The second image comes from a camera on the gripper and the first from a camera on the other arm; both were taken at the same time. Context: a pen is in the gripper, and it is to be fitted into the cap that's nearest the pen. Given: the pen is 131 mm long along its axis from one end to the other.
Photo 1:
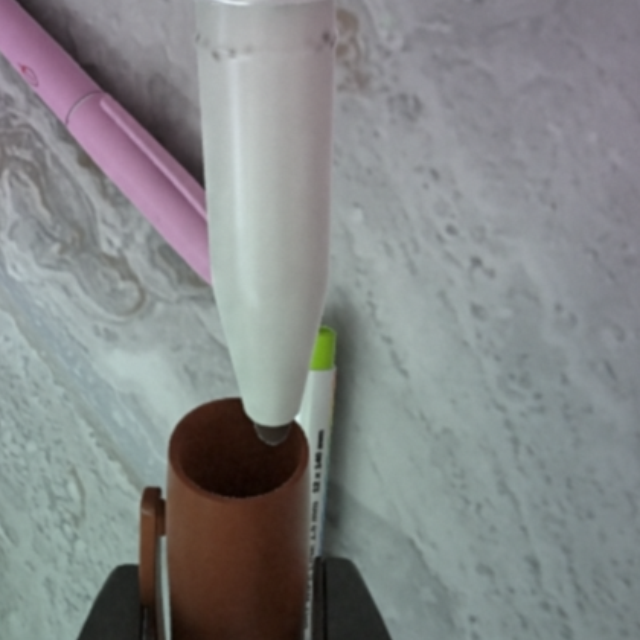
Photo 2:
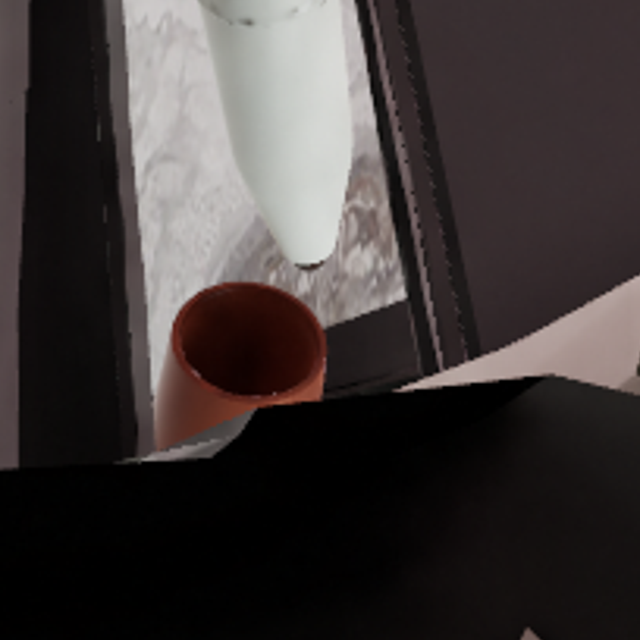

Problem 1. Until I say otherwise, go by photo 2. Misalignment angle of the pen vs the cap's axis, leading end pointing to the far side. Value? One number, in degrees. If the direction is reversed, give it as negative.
6
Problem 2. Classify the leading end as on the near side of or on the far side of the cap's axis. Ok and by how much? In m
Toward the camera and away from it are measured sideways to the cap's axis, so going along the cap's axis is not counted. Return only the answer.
0.0034 m to the far side
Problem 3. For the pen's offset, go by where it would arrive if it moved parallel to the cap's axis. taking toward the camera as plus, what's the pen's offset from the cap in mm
-3.4 mm
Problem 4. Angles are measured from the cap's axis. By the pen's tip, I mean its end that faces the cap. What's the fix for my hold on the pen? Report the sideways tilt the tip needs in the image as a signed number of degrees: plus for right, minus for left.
-13°
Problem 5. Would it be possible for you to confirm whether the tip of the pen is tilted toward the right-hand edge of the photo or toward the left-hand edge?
It is tilted toward the right-hand edge.
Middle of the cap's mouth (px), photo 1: (238, 447)
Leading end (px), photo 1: (273, 441)
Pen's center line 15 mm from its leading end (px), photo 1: (269, 244)
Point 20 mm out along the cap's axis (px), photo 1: (239, 234)
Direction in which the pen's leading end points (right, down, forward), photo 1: [0.05, 0.94, 0.34]
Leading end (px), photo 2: (311, 266)
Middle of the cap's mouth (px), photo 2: (249, 340)
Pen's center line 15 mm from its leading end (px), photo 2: (288, 122)
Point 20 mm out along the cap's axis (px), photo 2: (288, 138)
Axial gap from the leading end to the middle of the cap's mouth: 0.0049 m
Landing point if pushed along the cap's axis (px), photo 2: (301, 312)
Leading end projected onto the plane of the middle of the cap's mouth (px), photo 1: (271, 488)
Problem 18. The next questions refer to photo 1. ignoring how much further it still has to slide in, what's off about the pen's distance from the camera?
it's too close
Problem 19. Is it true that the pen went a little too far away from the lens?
No
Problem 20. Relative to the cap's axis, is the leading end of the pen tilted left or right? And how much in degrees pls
2 degrees right
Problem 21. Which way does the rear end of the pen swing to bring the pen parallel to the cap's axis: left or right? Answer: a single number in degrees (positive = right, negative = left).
2
